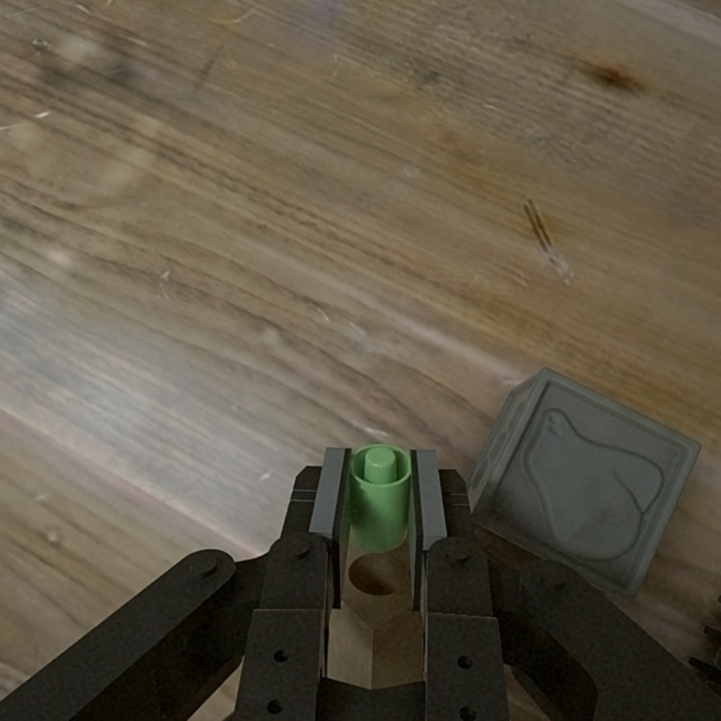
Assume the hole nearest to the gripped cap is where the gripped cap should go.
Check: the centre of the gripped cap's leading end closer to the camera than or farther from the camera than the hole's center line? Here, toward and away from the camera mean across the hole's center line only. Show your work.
Leading end at [379, 530], hole at [378, 573]
Gap along the axis ≈ 16.8 mm
Pushed straight in, it lands at [377, 577]
Its miss has a component of 3.9 px closer to the camera
Scale that way ≈ 2.46 px/mm
Offset = 3.9 / 2.46 = 1.6 mm
So: closer
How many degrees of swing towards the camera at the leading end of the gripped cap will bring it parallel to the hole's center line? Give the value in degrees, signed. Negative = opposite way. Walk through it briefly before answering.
Leading end at [379, 530]
20 mm back along its center line: [380, 476]
If it were straight, that would be at [381, 469]
The difference has a component of 5.6 px closer to the camera
At about 2.16 px/mm, that's 5.6 / 2.16 = 2.6 mm
Its tail end leans asin(2.6 / 20) = 7° that way, so its leading end points farther from the camera
So: 7
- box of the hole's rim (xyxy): [348, 552, 408, 595]
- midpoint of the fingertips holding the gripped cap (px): [380, 492]
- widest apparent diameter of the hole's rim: 60 px
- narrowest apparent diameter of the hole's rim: 43 px
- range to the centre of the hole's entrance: 19.9 cm
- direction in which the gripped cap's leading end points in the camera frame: [0.00, 0.85, 0.53]
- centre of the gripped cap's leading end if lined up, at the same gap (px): [380, 526]
